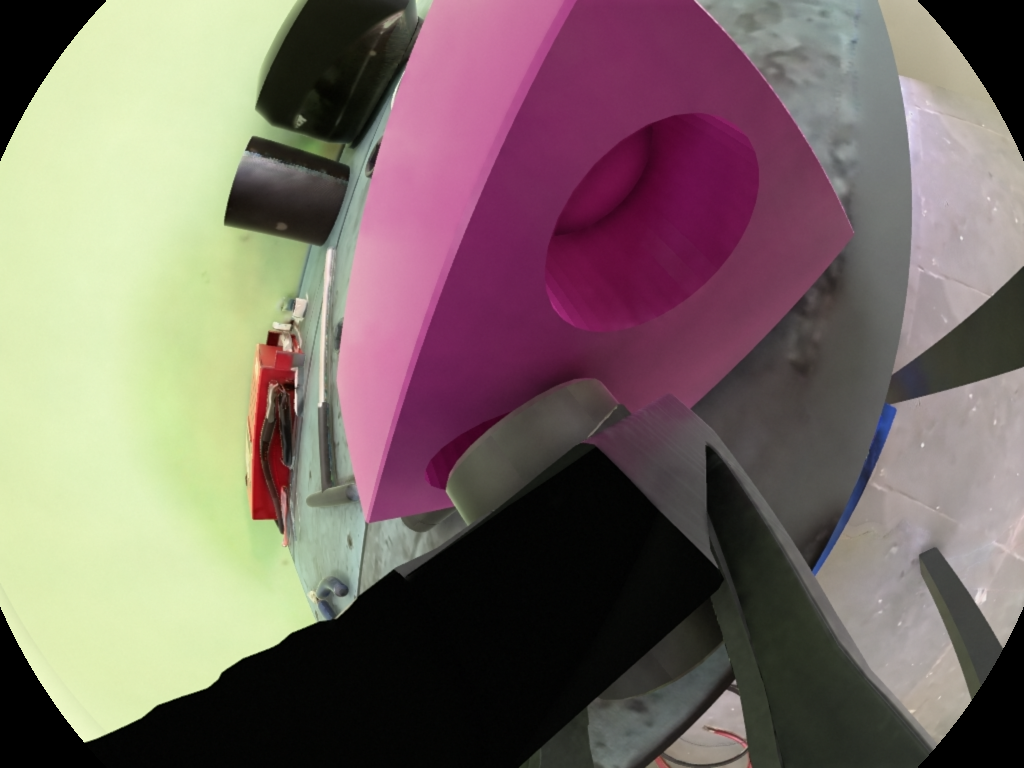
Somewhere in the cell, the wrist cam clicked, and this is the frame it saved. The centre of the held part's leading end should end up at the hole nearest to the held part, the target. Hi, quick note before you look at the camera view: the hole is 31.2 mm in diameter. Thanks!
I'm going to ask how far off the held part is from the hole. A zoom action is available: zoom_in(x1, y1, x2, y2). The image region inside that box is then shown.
zoom_in(270, 130, 880, 740)
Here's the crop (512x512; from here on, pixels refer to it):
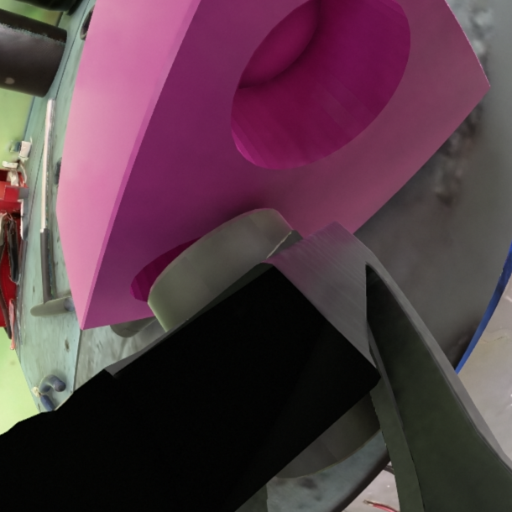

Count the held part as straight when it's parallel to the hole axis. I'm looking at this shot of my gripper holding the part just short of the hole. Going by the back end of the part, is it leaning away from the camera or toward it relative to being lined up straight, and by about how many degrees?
Away from the camera, 7°

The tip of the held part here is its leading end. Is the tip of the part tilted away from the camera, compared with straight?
No

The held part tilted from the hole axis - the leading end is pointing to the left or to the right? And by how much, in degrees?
11° left

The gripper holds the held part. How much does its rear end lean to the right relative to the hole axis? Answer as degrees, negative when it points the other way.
11

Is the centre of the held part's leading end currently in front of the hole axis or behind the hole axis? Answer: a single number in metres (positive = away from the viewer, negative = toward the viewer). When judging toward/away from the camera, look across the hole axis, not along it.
-0.013

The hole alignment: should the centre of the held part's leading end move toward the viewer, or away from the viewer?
away

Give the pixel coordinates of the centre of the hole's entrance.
[197, 270]

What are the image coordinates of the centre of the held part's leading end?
[213, 257]

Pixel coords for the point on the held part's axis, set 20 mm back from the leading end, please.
[279, 347]

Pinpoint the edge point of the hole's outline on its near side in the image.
[182, 243]

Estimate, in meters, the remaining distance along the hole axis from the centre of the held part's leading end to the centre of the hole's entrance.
0.004 m

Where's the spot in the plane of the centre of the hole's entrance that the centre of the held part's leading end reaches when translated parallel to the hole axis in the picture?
[204, 239]
